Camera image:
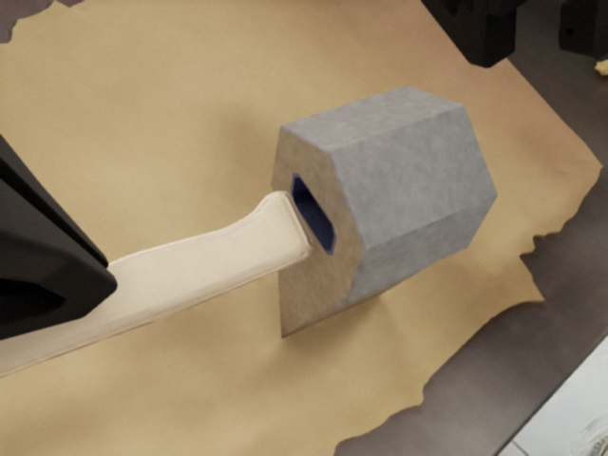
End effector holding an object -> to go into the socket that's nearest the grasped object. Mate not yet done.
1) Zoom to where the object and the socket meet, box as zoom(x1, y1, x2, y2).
zoom(40, 30, 400, 390)
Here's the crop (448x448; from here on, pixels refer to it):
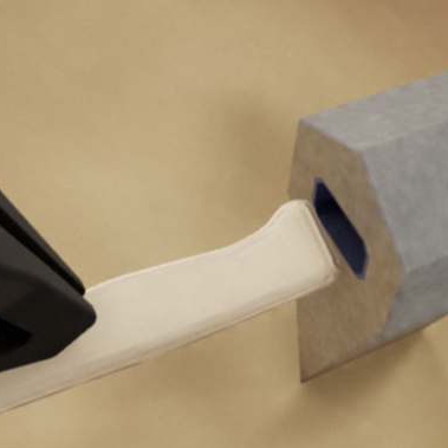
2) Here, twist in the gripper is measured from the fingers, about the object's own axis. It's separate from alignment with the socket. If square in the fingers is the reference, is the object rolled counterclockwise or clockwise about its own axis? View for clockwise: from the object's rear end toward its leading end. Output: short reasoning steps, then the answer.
Across its leading end, its midline runs from (306, 202) to (341, 276)
Square in the fingers, that would run from (305, 207) to (343, 271)
So it's rolled about 15° clockwise
Answer: Clockwise
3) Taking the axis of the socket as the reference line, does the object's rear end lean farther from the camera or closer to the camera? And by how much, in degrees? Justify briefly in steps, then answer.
Leading end at (324, 238)
50 mm back along its center line: (121, 316)
If it were straight, that would be at (123, 315)
The difference has a component of 2.8 px farther from the camera
At about 0.76 px/mm, that's 2.8 / 0.76 = 3.7 mm
Its rear end leans asin(3.7 / 50) = 4° that way, so its leading end points closer to the camera
Answer: Farther, 4°
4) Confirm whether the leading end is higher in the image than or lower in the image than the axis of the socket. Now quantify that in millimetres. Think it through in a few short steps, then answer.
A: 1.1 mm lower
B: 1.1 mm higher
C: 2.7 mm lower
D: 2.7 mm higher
Leading end at (324, 238), socket at (339, 228)
Gap along the axis ≈ 5.4 mm
Pushed straight in, it lands at (343, 231)
Its miss has a component of 4.5 px down in the image
Scale that way ≈ 4.18 px/mm
Offset = 4.5 / 4.18 = 1.1 mm
Answer: A
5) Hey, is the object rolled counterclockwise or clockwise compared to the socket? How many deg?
Clockwise, 17°
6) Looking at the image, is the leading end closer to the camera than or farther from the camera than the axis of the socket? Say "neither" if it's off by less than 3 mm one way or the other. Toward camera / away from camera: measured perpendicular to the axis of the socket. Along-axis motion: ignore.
neither
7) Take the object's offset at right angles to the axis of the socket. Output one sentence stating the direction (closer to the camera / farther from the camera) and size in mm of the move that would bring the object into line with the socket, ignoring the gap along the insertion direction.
Move it 1.7 mm farther from the camera.
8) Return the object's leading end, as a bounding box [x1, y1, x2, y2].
[305, 197, 343, 279]
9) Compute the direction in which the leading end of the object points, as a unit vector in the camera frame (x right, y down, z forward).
[0.89, -0.34, 0.31]
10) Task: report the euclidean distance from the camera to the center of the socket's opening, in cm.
22.0 cm
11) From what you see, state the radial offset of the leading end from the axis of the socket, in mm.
2.1 mm
